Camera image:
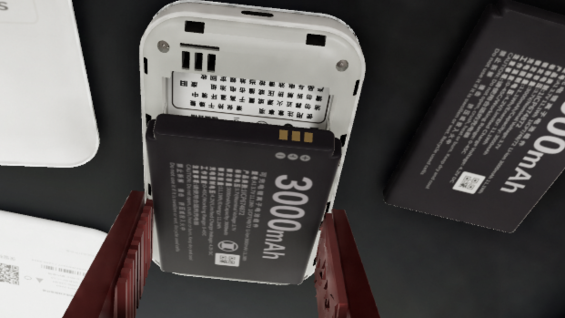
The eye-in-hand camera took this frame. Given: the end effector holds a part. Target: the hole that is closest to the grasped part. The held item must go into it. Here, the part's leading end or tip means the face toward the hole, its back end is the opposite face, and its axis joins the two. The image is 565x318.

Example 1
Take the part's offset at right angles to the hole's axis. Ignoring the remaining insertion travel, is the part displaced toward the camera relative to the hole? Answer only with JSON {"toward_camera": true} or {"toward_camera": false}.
{"toward_camera": true}

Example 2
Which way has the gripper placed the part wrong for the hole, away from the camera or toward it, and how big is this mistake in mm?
Toward the camera, 4.8 mm.

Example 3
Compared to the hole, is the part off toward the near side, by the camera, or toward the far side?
Toward the near side, 4.8 mm.

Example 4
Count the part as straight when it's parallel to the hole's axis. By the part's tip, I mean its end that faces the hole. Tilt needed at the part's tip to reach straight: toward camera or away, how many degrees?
Away, 13°

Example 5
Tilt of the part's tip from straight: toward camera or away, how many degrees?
Toward, 13°

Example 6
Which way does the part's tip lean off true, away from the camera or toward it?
Toward
